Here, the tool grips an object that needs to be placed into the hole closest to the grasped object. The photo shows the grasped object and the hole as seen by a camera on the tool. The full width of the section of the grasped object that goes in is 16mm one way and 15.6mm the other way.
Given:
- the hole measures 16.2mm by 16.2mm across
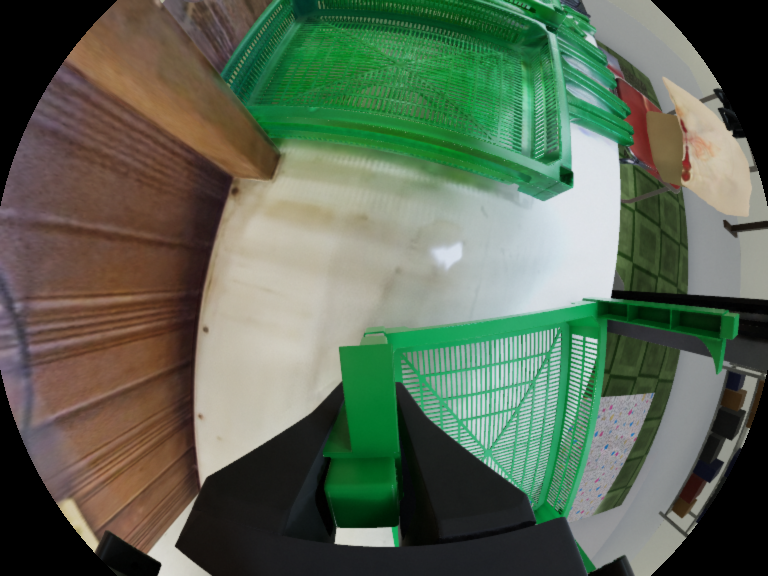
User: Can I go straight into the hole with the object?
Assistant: Yes. It's lined up and straight, so push it straight in.

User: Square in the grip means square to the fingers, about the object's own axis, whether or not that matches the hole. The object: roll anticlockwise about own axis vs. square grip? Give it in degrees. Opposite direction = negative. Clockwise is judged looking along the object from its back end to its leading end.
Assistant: 6
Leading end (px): (375, 345)
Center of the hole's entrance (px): (375, 342)
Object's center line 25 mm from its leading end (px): (375, 352)
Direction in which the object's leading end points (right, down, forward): [-0.01, -0.01, 1.00]
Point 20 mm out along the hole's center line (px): (374, 348)
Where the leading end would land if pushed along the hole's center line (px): (375, 343)
